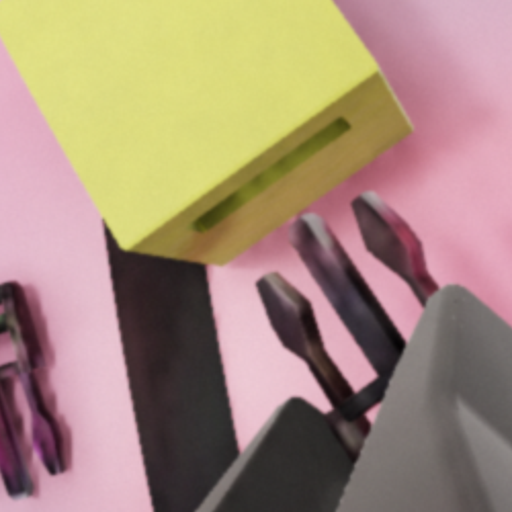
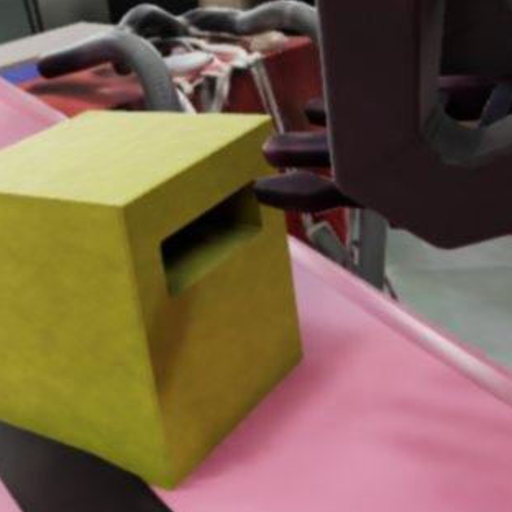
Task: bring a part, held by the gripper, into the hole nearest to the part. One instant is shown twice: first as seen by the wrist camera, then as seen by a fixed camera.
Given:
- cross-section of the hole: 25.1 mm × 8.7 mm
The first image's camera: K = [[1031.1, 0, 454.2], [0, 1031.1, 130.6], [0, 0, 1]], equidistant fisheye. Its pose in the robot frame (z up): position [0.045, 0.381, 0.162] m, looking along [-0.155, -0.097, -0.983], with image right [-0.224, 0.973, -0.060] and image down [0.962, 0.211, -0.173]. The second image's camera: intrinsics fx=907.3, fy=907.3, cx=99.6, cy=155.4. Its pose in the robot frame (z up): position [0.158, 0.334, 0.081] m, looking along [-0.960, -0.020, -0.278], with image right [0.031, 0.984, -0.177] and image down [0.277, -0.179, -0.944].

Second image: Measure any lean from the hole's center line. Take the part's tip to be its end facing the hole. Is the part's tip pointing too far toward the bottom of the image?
Yes
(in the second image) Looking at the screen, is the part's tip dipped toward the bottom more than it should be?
Yes
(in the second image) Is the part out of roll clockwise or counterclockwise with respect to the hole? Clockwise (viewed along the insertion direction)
counterclockwise
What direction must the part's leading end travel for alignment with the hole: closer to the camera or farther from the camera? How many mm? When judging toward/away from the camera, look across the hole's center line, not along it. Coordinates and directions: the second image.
4 mm farther
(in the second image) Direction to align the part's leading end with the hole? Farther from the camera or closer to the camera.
farther
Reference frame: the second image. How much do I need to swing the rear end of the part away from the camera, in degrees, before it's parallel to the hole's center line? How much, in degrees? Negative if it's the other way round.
2
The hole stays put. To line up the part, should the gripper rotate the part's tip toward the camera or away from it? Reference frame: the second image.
Rotate the tip 2° toward the camera.
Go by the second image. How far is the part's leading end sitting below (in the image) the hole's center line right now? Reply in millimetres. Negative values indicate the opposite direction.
-13
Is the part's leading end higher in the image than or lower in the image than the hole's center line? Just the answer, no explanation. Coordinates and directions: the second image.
higher
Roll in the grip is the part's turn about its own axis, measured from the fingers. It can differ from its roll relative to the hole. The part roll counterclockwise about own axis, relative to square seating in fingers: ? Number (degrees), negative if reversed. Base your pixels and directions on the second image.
2
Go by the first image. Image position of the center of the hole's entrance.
(269, 176)
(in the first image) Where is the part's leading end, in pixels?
(300, 220)
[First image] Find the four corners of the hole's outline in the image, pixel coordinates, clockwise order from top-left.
(183, 228), (341, 115), (352, 127), (203, 233)
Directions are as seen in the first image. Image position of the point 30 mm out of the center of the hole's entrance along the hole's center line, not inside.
(399, 366)
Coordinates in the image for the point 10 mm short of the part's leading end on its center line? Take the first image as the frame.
(346, 291)
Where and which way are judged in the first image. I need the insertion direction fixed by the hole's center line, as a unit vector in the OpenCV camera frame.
[-0.58, -0.80, 0.18]
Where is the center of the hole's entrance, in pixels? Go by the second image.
(215, 236)
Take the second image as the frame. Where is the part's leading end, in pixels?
(269, 150)
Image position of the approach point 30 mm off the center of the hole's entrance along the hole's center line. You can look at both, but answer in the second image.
(420, 263)
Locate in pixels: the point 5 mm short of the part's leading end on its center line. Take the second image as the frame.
(302, 150)
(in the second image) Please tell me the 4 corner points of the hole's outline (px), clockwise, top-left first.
(159, 242), (255, 178), (263, 230), (169, 301)
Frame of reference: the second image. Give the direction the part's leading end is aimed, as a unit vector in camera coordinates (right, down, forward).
[-0.74, 0.00, 0.68]
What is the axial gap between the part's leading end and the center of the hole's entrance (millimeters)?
10
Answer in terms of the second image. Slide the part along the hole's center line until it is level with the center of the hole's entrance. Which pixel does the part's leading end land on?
(209, 147)
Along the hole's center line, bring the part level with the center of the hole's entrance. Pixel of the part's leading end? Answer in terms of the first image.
(256, 154)
